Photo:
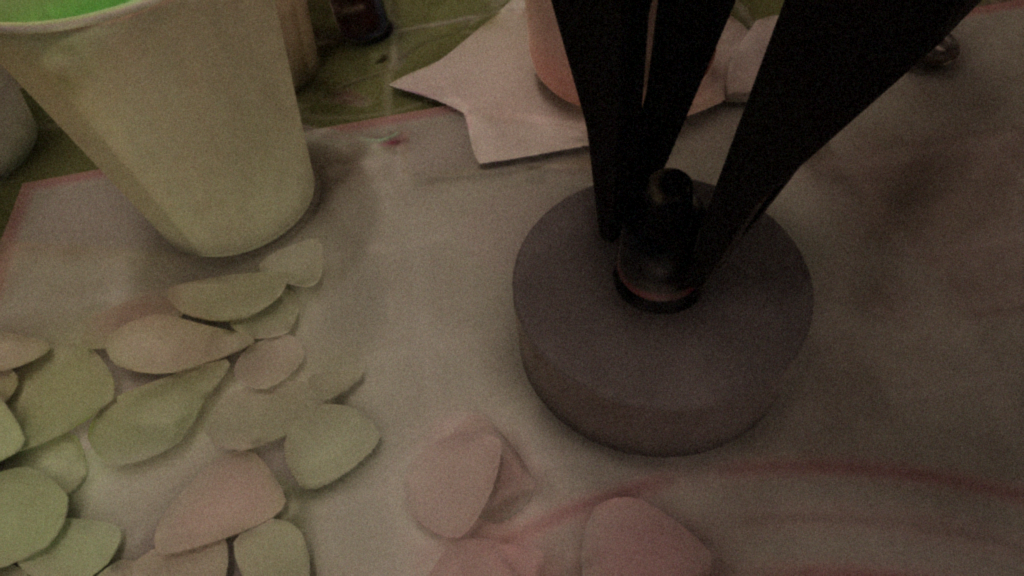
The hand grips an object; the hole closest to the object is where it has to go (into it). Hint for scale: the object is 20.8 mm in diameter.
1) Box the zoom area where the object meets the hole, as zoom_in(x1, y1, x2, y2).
zoom_in(580, 130, 800, 350)
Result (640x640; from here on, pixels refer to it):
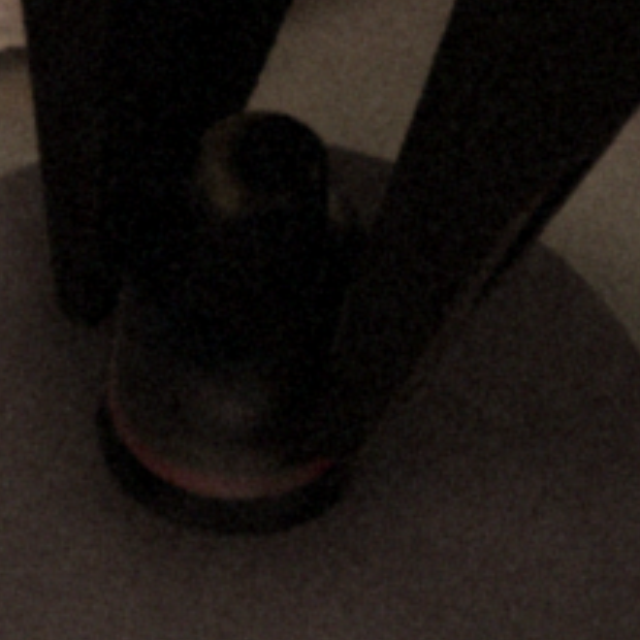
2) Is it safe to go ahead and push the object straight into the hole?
Not yet. Swing the object's top 5° away from the camera, pivoting on its bottom. Then push it straight in.
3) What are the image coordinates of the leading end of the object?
[233, 397]
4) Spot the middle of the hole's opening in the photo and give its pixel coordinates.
[230, 427]
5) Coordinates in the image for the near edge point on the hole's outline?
[214, 534]
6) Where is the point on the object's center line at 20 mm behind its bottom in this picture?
[251, 249]
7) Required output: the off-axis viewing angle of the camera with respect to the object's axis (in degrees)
35
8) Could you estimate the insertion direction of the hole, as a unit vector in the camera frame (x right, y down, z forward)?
[0.07, 0.60, 0.79]
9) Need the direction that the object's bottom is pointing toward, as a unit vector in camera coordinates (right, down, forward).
[0.10, 0.54, 0.83]
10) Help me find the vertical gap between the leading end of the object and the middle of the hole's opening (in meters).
0.004
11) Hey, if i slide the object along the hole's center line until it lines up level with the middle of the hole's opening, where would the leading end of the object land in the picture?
[229, 424]
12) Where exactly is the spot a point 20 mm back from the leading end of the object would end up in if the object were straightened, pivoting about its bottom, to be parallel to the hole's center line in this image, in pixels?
[257, 234]
